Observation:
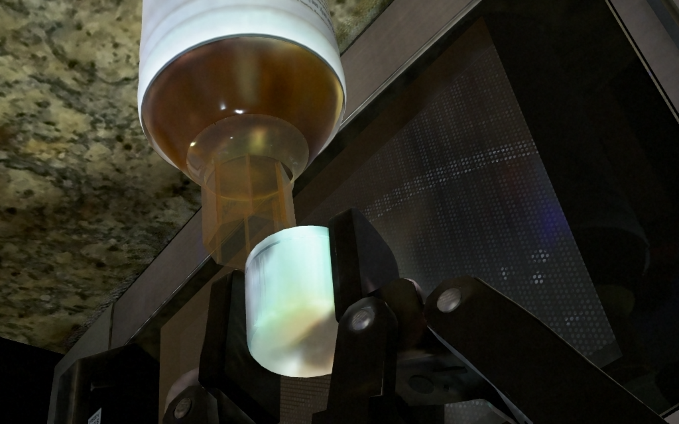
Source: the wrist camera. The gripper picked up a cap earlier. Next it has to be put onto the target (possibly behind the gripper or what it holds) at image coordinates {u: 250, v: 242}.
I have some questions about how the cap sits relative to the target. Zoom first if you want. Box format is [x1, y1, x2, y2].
[110, 54, 480, 424]
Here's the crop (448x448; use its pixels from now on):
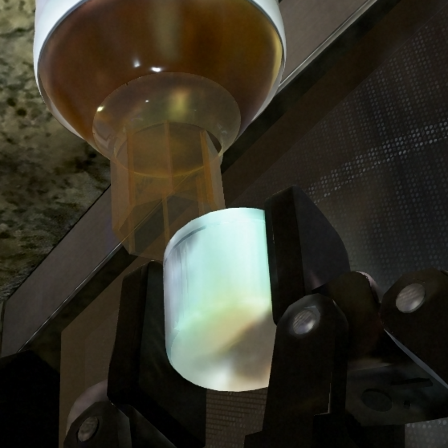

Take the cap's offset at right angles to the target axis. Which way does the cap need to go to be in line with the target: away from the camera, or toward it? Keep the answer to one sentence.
It needs to go away from the camera.

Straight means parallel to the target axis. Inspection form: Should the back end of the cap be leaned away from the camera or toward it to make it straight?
The back end should be leaned 5° away from the camera.

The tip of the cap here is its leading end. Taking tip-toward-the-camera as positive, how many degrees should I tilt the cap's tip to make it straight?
5 degrees
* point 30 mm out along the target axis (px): (179, 345)

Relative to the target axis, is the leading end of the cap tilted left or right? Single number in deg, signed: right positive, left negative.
0
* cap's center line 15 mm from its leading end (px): (242, 313)
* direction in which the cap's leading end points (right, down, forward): [-0.13, -0.69, 0.71]

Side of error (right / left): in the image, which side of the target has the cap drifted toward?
Right
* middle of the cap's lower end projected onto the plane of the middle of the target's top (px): (229, 214)
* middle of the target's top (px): (170, 227)
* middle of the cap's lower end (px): (235, 257)
